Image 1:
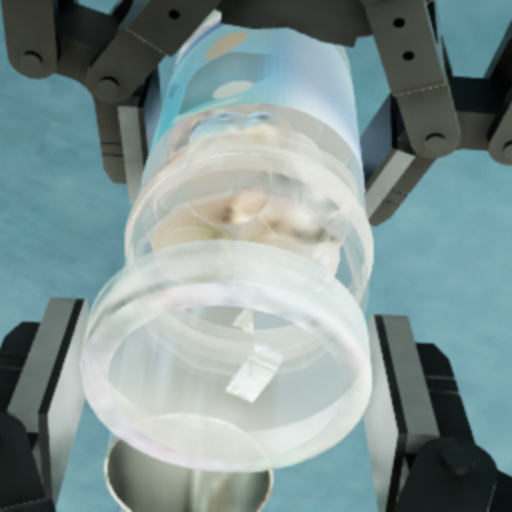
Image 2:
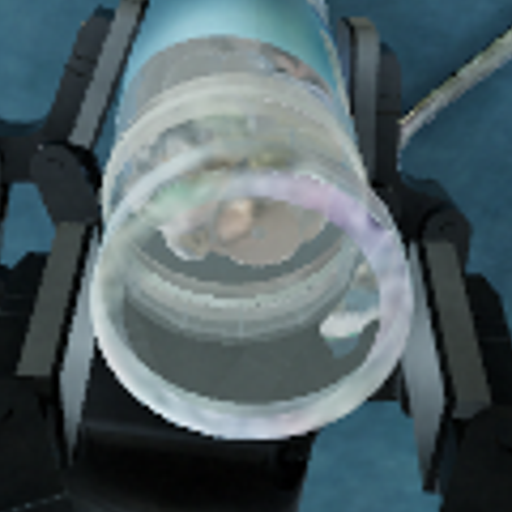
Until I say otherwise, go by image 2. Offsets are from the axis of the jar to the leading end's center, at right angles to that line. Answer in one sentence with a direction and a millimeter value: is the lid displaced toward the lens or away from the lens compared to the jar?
It is displaced 2.8 mm toward the lens.
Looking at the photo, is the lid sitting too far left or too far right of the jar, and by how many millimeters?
Too far right, 2.2 mm
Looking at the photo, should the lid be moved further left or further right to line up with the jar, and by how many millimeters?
Further left, 2.2 mm
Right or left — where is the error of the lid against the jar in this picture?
Right
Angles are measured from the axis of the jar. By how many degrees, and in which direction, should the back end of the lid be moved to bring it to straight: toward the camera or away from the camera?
8°, away from the camera
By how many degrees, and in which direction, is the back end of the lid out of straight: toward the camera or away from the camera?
8°, toward the camera
